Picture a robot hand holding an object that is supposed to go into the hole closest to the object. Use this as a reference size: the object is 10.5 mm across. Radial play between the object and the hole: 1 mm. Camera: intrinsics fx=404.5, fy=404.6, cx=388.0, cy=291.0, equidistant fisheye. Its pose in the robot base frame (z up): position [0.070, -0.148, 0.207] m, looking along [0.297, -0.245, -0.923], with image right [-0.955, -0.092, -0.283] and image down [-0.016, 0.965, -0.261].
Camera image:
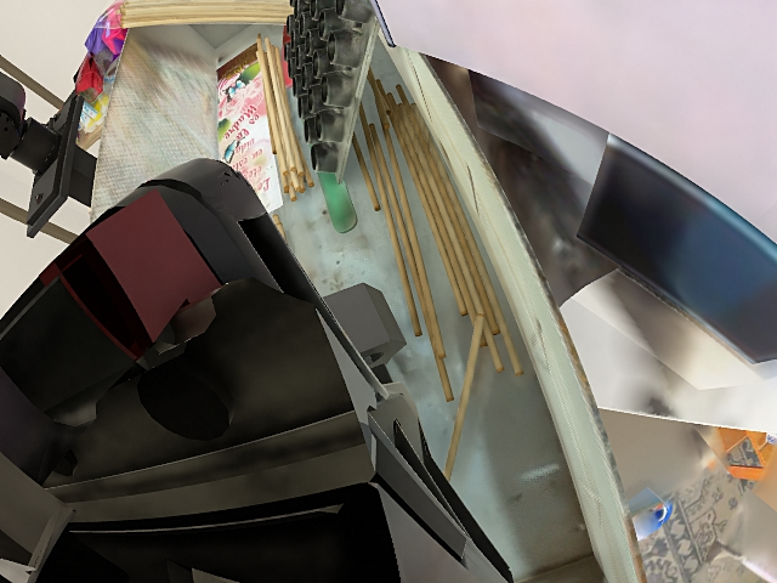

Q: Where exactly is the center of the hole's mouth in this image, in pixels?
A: [366, 360]
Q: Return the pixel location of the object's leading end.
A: [371, 369]
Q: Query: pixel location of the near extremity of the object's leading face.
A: [370, 368]
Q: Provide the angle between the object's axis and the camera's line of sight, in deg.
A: 86 degrees
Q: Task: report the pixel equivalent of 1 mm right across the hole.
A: 2.7
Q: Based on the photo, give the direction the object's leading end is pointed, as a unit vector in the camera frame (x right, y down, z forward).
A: [-0.42, -0.88, 0.23]
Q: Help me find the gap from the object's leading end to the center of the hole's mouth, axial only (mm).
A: 5.6 mm
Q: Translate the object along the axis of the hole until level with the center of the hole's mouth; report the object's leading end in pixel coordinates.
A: [364, 355]
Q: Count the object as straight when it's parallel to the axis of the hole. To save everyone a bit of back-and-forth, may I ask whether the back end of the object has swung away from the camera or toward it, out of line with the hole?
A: Away
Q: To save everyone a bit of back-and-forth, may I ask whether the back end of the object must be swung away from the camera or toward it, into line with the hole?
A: Toward
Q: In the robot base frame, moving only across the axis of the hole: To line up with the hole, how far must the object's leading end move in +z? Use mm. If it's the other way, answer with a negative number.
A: -8.6
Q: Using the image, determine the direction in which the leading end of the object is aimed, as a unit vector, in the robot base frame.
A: [0.48, -0.87, 0.13]
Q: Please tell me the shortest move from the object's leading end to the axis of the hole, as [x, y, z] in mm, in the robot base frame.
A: [2.1, 1.3, -8.6]
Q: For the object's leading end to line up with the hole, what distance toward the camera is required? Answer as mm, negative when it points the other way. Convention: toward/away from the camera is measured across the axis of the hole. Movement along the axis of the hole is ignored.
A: -8.9
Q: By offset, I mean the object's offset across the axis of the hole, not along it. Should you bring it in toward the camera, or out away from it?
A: Out away from it
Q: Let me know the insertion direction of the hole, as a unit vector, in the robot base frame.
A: [0.52, -0.86, 0.00]
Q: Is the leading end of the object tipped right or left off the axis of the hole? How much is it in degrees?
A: 0 degrees
